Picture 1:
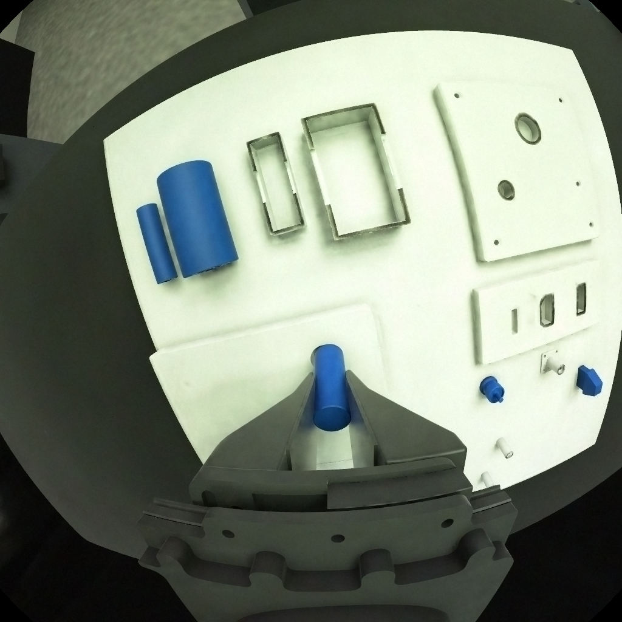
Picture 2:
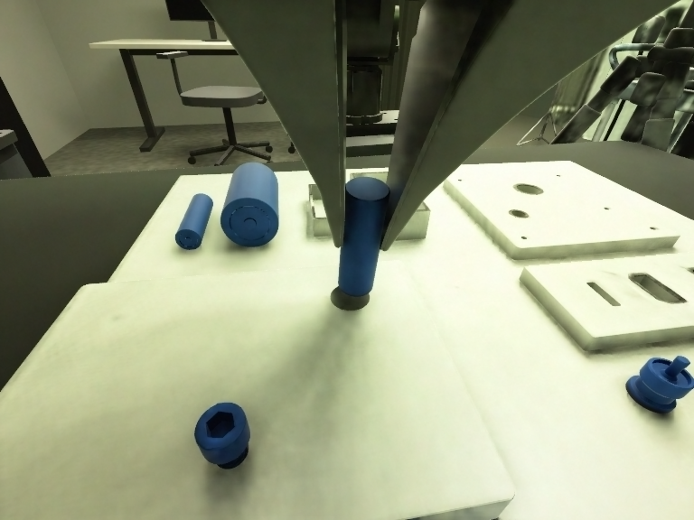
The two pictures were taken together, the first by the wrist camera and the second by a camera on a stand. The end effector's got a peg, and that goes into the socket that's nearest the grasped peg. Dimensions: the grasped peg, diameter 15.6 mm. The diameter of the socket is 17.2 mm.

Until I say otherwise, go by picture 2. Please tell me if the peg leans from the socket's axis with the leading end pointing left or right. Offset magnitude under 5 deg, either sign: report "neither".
neither
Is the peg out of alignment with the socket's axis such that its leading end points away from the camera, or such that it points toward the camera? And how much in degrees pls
Away, 8 deg
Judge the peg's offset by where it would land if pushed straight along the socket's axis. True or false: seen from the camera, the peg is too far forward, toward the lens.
False
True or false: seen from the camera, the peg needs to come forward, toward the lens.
True
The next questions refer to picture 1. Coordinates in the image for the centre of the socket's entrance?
(325, 359)
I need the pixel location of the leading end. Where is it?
(329, 355)
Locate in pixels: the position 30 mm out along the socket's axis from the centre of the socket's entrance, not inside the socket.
(322, 385)
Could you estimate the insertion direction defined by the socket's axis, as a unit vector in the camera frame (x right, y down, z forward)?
[0.09, -0.27, 0.96]
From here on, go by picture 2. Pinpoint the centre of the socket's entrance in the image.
(349, 296)
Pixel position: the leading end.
(355, 283)
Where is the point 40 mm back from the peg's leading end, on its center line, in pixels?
(364, 210)
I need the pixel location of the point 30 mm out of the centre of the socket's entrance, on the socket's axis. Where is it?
(351, 239)
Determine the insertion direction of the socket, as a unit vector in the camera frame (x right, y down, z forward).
[-0.02, 0.81, 0.59]
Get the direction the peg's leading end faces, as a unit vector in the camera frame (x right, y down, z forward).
[-0.06, 0.71, 0.70]
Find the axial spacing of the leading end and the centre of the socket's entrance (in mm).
4.2 mm
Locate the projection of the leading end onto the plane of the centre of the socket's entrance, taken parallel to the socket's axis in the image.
(355, 290)
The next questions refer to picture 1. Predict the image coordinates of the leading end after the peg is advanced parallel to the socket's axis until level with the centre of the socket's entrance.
(329, 352)
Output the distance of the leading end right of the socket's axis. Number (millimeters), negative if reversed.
1.7
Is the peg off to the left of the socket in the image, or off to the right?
It's off to the right.
